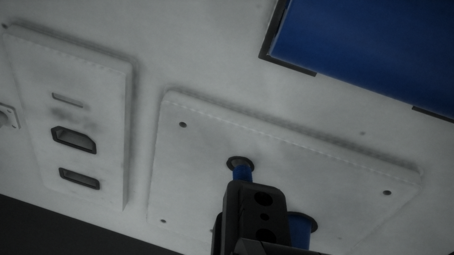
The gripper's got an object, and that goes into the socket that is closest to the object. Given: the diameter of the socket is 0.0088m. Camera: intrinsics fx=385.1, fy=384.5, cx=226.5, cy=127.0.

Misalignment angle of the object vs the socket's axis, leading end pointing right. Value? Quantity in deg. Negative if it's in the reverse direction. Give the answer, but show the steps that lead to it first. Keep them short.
Leading end at [241, 171]
10 mm back along its center line: [243, 187]
If it were straight, that would be at [236, 189]
The difference has a component of 5.7 px right
At about 2.43 px/mm, that's 5.7 / 2.43 = 2.3 mm
Its rear end leans asin(2.3 / 10) = 13° that way, so its leading end points left
Answer: -13
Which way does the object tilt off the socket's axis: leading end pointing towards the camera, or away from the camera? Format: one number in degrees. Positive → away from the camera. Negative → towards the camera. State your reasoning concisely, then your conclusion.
Leading end at [241, 171]
10 mm back along its center line: [243, 187]
If it were straight, that would be at [236, 189]
The difference has a component of 3.0 px towards the camera
At about 1.35 px/mm, that's 3.0 / 1.35 = 2.2 mm
Its rear end leans asin(2.2 / 10) = 13° that way, so its leading end points away from the camera
Answer: 13
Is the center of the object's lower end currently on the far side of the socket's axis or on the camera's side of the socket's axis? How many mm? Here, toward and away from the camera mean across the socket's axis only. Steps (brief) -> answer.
Leading end at [241, 171], socket at [240, 165]
Gap along the axis ≈ 4.8 mm
Pushed straight in, it lands at [244, 162]
Its miss has a component of 3.7 px towards the camera
Scale that way ≈ 1.36 px/mm
Offset = 3.7 / 1.36 = 2.7 mm
Answer: 2.7 mm to the camera's side
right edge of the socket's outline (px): [250, 168]
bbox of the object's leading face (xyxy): [232, 164, 251, 177]
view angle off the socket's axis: 53°
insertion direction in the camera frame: [0.23, -0.71, 0.66]
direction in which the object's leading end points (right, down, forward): [-0.03, -0.59, 0.81]
